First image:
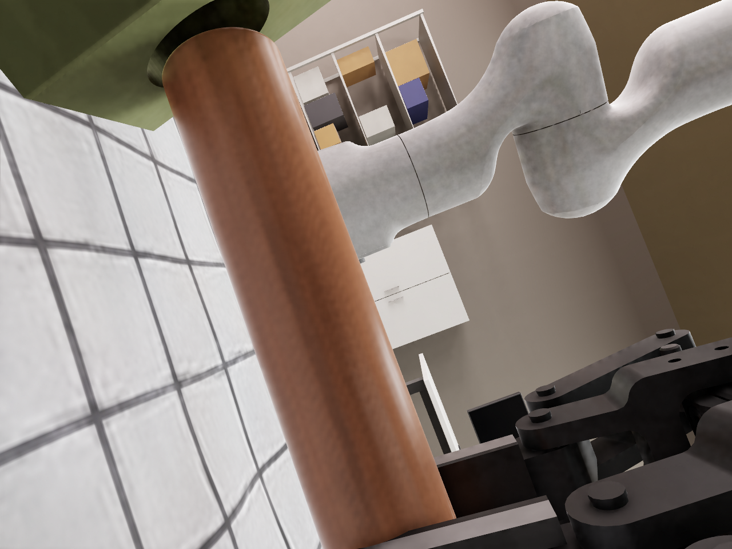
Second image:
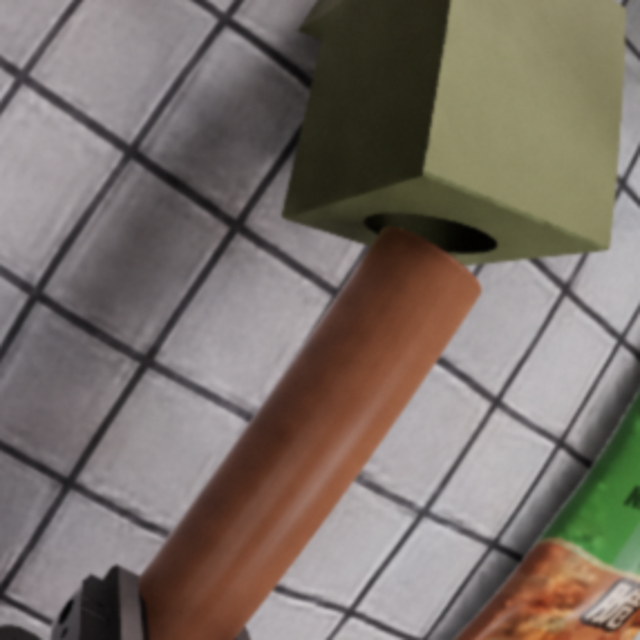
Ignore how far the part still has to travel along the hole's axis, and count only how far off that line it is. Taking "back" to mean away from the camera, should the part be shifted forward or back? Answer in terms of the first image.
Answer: forward
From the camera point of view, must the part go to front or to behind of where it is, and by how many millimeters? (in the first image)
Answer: To front, 3.1 mm
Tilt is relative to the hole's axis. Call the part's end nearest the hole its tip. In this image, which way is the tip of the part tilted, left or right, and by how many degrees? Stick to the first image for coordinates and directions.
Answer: Right, 14 degrees
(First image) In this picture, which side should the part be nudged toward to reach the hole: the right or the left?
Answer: It should be nudged toward the right.
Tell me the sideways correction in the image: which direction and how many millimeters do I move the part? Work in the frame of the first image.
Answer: Right, 1.0 mm
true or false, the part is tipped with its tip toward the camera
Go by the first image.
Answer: false
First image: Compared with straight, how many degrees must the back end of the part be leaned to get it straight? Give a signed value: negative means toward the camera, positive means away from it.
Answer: +18°
